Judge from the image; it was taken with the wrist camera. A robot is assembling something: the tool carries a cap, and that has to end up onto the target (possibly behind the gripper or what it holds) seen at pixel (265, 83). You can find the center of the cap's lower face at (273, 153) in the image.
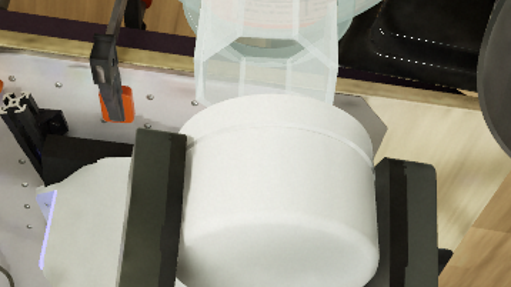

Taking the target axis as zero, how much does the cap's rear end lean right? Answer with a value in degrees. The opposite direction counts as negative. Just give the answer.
0.6
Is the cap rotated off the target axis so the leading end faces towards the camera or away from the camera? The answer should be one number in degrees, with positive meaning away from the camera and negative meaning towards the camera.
-4.1
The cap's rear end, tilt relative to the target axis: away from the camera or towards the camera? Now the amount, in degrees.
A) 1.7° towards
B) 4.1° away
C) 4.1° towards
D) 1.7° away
B
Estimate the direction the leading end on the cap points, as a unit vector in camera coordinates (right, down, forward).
[0.03, -0.81, 0.58]
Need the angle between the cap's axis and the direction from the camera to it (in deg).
55.8°
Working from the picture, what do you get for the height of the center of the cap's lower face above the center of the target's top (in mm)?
15 mm
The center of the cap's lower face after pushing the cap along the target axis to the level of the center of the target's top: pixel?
(275, 84)
